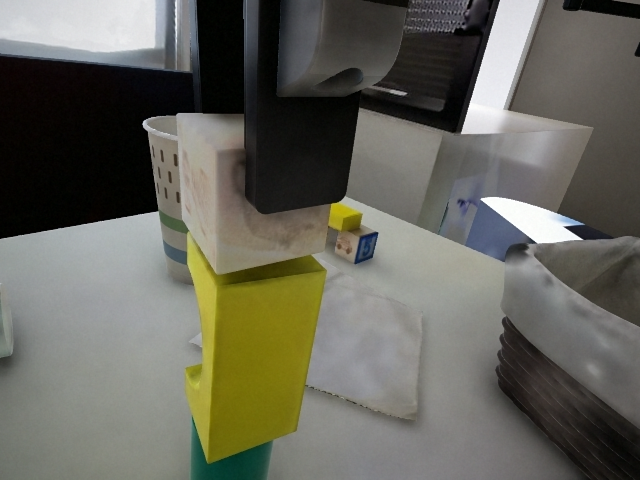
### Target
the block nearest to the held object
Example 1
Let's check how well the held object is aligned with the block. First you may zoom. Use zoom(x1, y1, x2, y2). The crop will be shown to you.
zoom(130, 140, 370, 380)
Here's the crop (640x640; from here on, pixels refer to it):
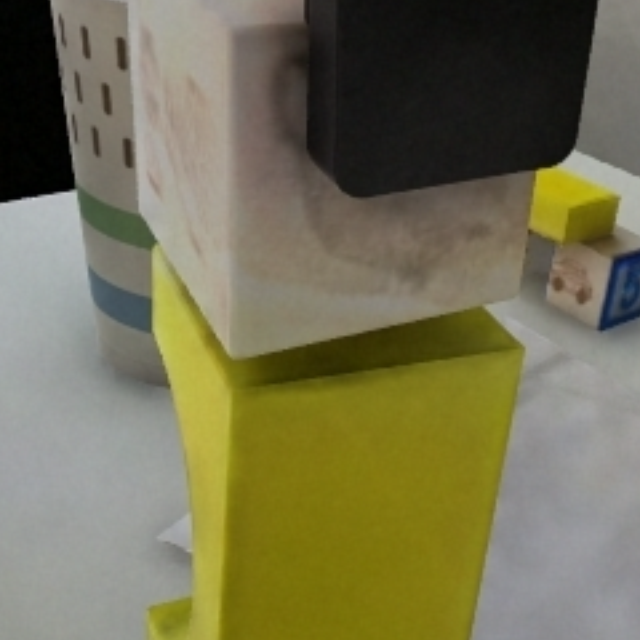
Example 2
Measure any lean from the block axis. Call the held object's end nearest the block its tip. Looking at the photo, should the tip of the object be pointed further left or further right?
It should be pointed further left.
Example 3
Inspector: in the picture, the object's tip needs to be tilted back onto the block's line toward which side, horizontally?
Left
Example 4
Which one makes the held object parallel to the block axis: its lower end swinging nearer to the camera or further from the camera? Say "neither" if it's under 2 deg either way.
Nearer
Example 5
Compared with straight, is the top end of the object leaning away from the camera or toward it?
Toward
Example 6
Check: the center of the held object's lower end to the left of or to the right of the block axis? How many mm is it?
Left, 1.3 mm
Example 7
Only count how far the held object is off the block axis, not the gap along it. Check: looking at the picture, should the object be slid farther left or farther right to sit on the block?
Farther right
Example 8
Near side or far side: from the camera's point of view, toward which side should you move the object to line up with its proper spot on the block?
Far side
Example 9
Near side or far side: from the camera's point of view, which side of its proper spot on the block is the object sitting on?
Near side
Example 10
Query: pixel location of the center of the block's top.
[333, 293]
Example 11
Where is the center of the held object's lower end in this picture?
[323, 255]
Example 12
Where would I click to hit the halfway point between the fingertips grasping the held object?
[349, 95]
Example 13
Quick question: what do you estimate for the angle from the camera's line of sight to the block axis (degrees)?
62.9 deg
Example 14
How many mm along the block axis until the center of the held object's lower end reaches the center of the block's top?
4.6 mm
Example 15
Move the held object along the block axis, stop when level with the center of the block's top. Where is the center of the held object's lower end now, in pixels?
[320, 296]
